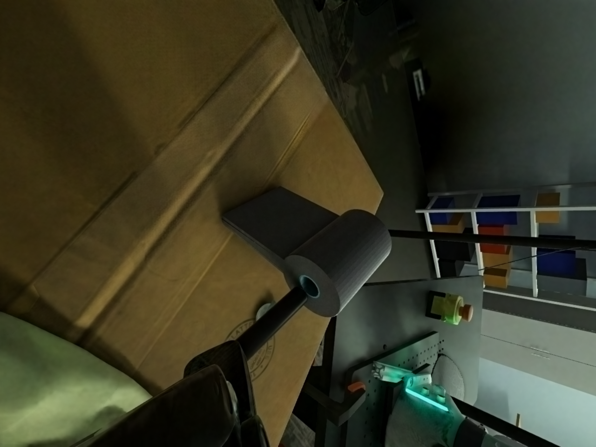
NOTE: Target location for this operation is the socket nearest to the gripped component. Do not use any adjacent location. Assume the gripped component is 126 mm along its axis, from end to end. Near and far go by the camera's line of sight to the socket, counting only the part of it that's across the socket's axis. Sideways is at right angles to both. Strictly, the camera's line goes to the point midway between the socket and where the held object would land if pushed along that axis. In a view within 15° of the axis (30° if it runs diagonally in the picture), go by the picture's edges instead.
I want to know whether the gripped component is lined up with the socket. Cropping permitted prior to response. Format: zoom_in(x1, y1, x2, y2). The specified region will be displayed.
zoom_in(240, 260, 350, 370)
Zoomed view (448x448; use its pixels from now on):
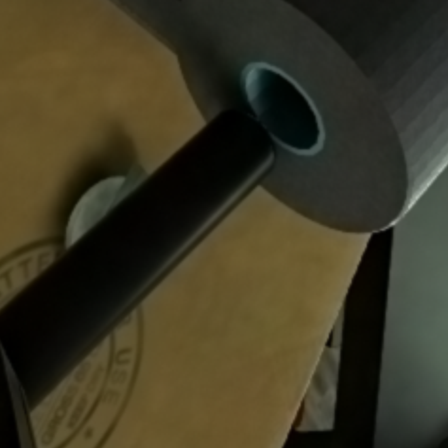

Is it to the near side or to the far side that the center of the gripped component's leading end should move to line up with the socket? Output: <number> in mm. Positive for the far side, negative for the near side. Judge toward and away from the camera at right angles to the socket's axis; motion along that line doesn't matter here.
-8.6

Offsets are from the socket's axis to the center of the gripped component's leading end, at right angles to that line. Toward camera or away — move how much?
8.6 mm toward the camera.

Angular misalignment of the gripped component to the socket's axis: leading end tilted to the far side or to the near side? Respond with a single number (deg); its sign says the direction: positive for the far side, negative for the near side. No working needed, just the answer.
3

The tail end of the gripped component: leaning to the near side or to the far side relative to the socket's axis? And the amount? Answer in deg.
3° to the near side

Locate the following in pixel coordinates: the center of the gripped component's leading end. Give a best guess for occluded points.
(252, 135)

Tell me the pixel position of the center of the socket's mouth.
(281, 109)

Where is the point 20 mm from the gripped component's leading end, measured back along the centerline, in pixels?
(150, 232)

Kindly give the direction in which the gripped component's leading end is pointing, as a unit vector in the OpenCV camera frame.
[0.64, -0.42, 0.64]

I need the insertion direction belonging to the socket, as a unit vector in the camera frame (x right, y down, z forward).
[0.66, -0.44, 0.61]

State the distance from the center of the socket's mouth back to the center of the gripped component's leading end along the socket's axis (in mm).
1.1

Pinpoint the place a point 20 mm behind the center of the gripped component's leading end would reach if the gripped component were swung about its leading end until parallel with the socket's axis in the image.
(148, 233)

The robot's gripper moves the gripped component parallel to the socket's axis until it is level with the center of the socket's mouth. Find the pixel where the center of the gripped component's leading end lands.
(257, 130)
